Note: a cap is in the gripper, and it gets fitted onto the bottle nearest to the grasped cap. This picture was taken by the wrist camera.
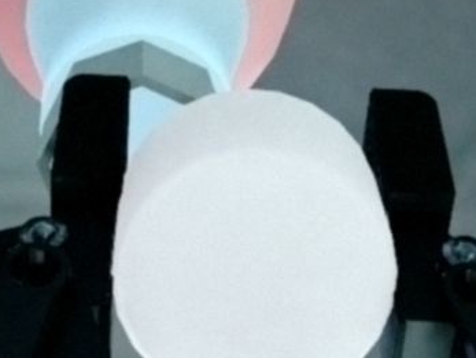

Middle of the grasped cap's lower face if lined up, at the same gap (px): x=136, y=225
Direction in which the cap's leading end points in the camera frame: [0.00, -0.19, 0.98]

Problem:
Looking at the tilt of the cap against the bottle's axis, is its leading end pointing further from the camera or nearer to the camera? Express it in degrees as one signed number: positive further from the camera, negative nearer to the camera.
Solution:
1
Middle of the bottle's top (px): x=136, y=169
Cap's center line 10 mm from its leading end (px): x=252, y=253

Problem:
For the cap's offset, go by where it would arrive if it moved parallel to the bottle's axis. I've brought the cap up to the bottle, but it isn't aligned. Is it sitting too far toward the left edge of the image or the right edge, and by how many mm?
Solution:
The right edge, 12.9 mm

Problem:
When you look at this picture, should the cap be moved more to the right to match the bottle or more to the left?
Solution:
left
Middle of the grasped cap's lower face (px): x=248, y=213

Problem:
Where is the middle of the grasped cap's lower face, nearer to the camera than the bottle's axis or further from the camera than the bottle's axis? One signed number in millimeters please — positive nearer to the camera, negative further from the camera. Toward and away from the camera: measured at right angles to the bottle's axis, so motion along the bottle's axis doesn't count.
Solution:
0.4
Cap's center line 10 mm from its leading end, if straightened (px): x=255, y=255
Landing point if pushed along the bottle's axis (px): x=239, y=158
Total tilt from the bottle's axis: 2 deg
